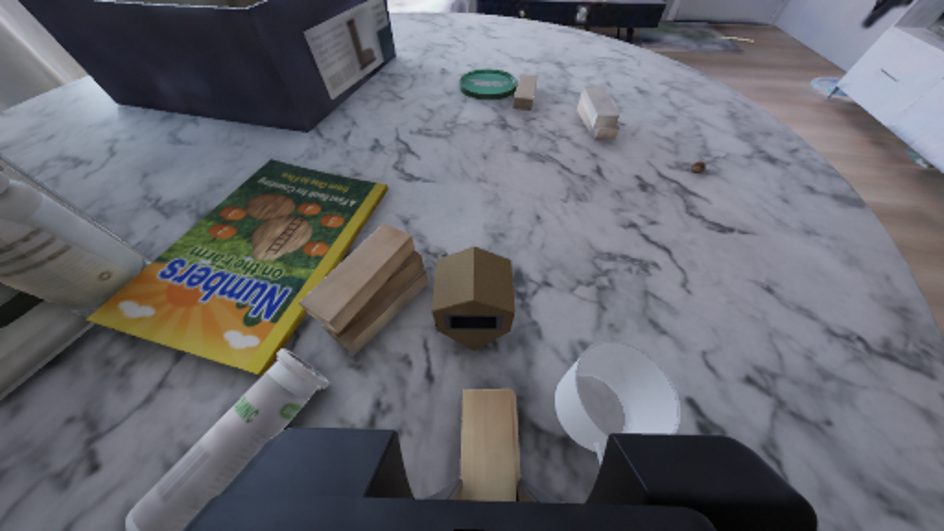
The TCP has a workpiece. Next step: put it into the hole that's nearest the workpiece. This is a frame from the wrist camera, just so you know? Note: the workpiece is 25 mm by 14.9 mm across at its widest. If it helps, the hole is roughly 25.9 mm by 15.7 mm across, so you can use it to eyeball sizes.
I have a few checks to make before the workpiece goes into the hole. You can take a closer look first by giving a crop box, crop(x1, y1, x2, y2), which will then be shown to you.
crop(350, 251, 630, 531)
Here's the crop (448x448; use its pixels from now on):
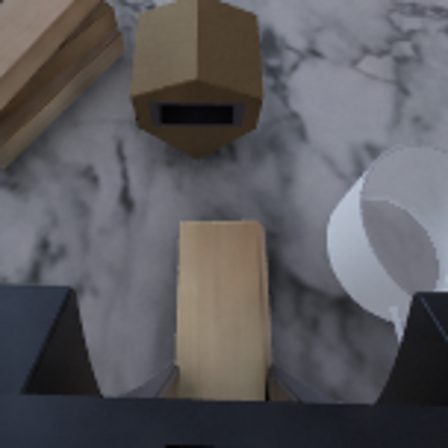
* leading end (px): (223, 224)
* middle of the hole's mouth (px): (196, 115)
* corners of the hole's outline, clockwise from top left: (157, 104), (236, 105), (233, 124), (160, 124)
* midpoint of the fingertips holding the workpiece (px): (218, 377)
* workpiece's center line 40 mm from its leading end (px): (225, 380)
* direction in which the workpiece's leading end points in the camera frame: [0.02, -0.85, 0.52]
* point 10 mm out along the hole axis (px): (196, 143)
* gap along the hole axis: 32.3 mm
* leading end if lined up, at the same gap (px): (195, 214)
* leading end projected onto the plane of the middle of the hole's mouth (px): (221, 130)
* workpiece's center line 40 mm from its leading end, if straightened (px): (226, 381)
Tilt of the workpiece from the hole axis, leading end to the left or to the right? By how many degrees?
0 deg
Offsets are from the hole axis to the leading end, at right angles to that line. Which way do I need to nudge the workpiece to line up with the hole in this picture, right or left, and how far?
Left, 8.5 mm
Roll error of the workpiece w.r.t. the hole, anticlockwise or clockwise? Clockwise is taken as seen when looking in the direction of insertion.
anticlockwise
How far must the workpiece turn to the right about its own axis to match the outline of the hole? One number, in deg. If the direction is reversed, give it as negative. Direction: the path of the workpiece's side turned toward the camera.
+15
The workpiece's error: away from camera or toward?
Away from the camera.
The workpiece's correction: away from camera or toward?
Toward the camera.
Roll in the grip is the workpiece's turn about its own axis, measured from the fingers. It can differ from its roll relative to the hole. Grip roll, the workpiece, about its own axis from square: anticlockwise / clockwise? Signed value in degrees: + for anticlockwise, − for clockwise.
+13
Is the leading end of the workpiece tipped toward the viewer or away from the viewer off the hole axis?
toward
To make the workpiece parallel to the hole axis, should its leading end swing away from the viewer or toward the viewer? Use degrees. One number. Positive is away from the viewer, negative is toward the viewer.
+4
